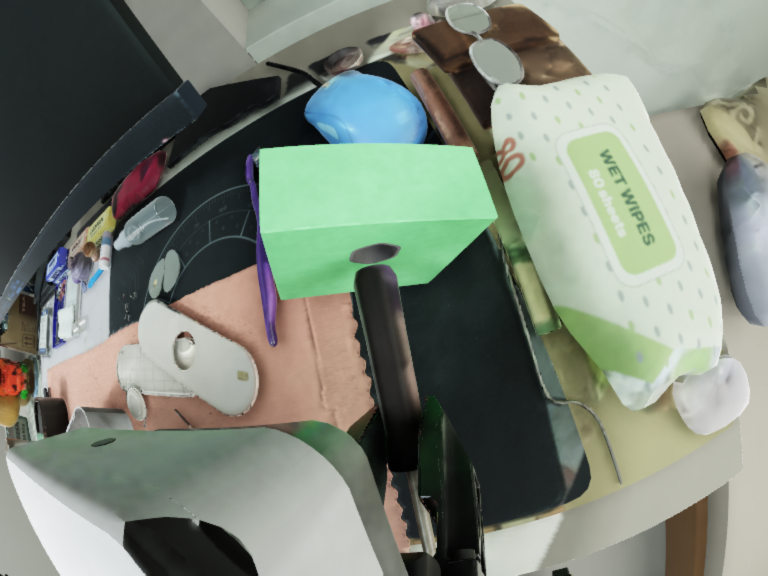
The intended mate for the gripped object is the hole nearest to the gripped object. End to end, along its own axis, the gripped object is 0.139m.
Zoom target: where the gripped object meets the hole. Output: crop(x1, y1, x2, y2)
crop(240, 220, 470, 450)
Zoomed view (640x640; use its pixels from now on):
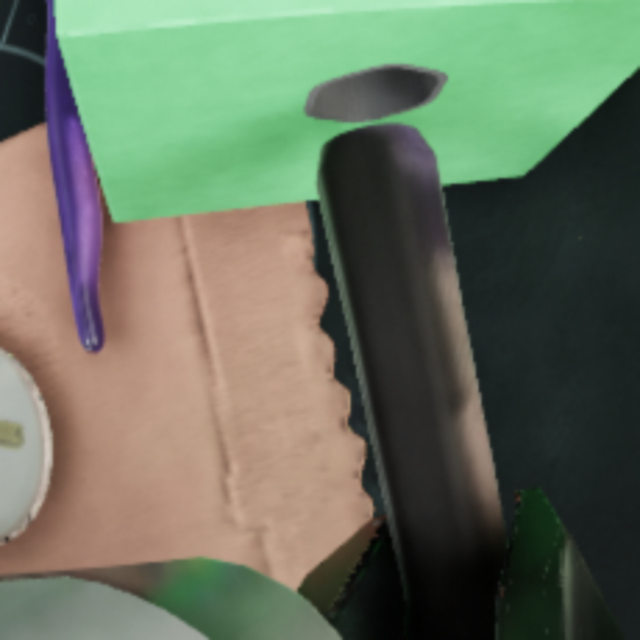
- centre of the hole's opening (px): (375, 95)
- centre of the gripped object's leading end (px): (368, 135)
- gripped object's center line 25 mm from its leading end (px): (398, 288)
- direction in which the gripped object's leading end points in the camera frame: [-0.19, -0.94, 0.29]
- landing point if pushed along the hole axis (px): (361, 96)

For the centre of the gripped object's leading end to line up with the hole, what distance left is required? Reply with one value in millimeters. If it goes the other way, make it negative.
-2

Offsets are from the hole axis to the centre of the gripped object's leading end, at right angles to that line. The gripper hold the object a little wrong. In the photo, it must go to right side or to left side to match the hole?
Right side

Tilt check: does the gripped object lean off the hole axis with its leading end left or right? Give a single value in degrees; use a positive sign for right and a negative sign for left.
-0.9

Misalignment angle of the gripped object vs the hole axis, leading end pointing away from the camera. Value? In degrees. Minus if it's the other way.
1.9

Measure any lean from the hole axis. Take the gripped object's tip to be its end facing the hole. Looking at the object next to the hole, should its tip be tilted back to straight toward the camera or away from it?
Its tip should be tilted back toward the camera.

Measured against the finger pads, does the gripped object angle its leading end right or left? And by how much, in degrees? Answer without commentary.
0.0 degrees
